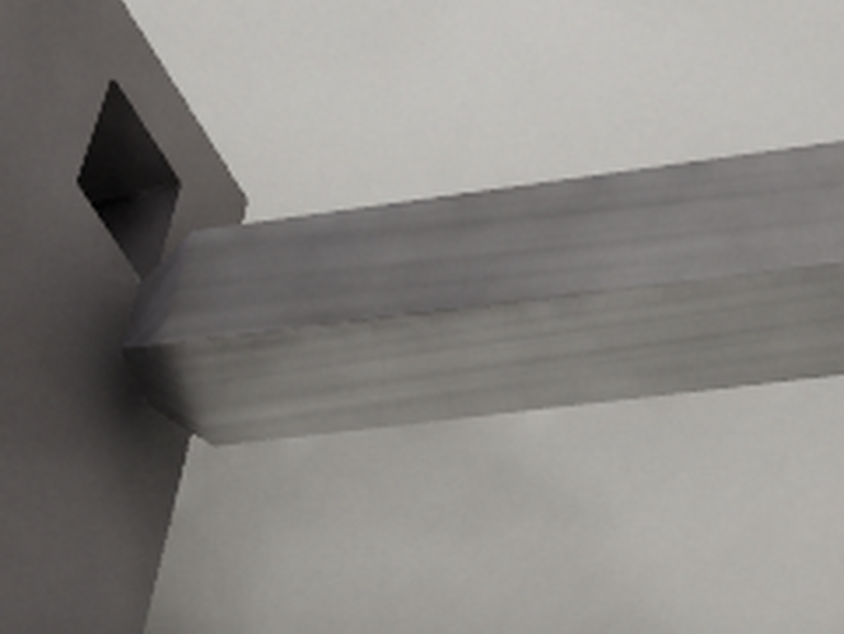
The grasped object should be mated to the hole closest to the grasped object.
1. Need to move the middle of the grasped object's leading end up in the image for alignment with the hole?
yes

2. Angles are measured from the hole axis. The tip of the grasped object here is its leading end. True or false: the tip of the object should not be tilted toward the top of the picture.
True

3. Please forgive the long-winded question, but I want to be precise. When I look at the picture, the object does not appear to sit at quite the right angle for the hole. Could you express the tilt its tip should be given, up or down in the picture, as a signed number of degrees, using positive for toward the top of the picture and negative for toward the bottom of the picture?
-7°

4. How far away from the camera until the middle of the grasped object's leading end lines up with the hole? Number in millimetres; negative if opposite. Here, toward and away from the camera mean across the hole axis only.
4

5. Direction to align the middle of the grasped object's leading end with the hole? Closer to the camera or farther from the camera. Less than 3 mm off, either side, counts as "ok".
farther

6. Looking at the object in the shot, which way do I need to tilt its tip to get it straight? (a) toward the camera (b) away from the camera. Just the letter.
b

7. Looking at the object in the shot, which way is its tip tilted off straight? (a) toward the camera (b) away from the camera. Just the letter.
a

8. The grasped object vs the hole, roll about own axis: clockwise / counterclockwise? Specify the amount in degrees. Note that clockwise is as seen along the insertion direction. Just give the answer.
counterclockwise, 3°
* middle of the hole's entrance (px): x=131, y=182
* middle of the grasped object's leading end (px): x=141, y=345
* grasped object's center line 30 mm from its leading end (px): x=631, y=283
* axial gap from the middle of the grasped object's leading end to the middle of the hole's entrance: 0 mm
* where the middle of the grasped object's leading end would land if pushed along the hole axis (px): x=134, y=347
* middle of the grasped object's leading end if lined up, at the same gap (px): x=137, y=181
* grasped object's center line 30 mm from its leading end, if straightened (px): x=608, y=224
